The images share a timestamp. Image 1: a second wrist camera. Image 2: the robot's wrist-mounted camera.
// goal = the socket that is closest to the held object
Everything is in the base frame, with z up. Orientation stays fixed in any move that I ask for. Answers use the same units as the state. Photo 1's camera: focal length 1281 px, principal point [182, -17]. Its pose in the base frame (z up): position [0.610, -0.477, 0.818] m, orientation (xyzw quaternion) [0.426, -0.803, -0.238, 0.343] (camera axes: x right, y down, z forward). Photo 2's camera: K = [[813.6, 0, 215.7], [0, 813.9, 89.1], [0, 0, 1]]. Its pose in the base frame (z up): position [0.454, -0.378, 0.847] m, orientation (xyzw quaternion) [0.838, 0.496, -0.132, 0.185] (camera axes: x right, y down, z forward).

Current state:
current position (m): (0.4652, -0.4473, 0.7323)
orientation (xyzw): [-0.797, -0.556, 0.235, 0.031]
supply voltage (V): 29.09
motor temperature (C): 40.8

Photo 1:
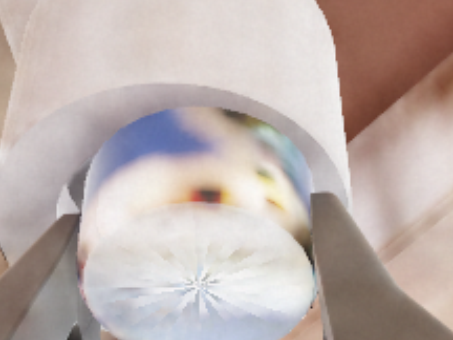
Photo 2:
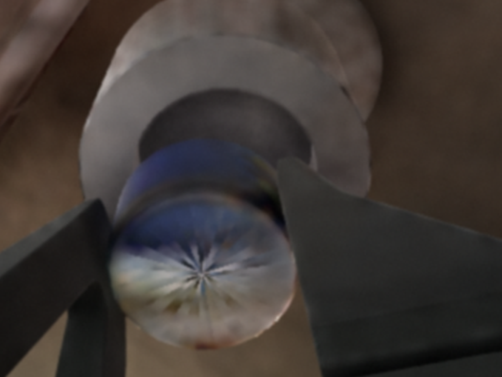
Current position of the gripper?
(0.4652, -0.4473, 0.7323)
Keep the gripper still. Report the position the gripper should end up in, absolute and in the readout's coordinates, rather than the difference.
(0.4652, -0.4473, 0.7323)
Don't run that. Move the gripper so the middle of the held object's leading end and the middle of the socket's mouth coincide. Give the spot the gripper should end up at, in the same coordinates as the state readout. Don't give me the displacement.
(0.4599, -0.4410, 0.7303)
